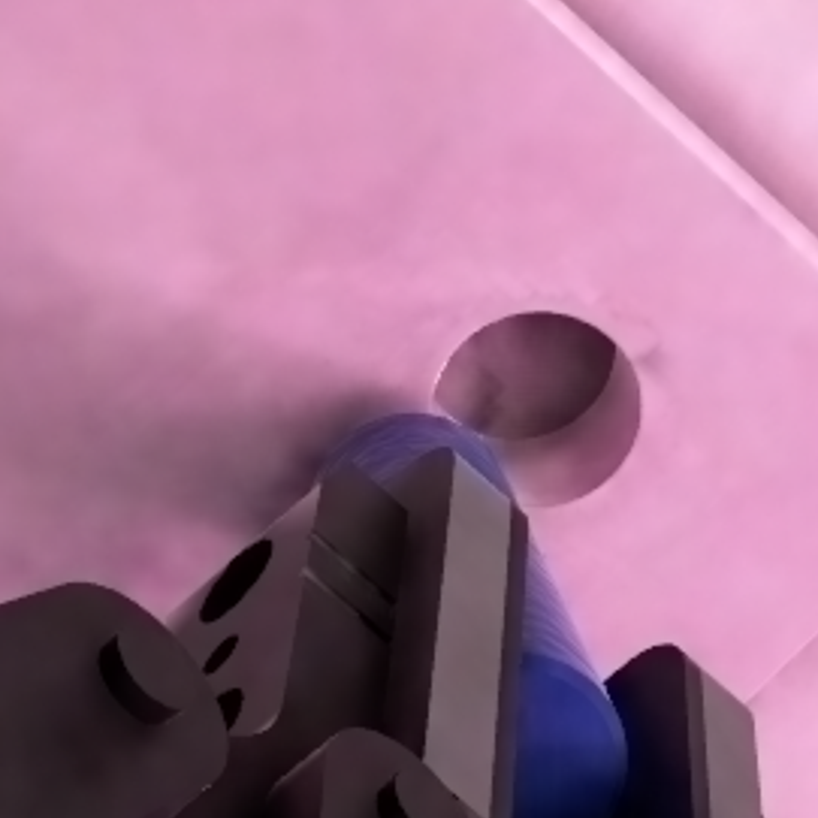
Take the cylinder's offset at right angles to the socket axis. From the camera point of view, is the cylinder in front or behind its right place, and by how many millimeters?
Behind, 3.5 mm
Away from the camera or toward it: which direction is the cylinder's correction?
Toward the camera.
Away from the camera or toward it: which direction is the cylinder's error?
Away from the camera.
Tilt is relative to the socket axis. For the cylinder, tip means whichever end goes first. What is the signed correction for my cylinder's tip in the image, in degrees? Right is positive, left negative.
4.0°
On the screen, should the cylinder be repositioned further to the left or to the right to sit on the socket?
It should be repositioned further to the right.
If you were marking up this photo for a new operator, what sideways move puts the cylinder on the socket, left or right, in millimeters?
Right, 11.2 mm
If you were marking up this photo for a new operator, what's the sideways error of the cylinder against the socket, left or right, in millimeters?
Left, 11.2 mm
